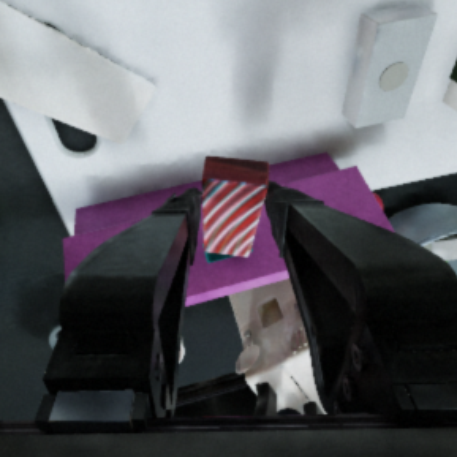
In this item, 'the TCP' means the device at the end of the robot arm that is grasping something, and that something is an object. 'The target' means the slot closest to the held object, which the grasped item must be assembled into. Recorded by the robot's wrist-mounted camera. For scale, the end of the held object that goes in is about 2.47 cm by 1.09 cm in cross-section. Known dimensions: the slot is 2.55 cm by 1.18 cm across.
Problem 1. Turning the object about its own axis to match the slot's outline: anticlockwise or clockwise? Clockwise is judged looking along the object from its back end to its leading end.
anticlockwise
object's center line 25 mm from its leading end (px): [229, 226]
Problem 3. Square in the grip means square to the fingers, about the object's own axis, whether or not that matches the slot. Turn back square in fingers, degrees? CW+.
-9°
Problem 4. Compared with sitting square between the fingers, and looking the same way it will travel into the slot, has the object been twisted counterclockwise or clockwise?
clockwise
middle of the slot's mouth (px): [227, 247]
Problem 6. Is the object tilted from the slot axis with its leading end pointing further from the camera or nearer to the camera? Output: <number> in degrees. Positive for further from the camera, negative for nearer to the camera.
-1
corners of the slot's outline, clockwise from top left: [204, 243], [244, 233], [251, 251], [209, 262]
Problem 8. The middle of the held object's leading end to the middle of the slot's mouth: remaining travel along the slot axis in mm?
Unclear at this size: roughly 6 to 29 mm. A closer look would settle it.
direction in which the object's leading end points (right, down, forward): [0.01, 0.53, 0.85]
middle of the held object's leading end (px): [227, 245]
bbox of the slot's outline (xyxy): [204, 233, 251, 262]
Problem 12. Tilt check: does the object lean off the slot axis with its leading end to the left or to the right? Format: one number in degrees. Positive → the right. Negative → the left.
-1
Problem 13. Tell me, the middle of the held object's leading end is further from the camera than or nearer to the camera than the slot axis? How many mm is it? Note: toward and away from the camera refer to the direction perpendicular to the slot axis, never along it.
5.1 mm nearer
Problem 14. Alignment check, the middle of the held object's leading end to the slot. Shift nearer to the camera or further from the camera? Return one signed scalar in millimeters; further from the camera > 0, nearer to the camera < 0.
5.1
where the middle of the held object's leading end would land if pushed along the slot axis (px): [226, 255]
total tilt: 2°
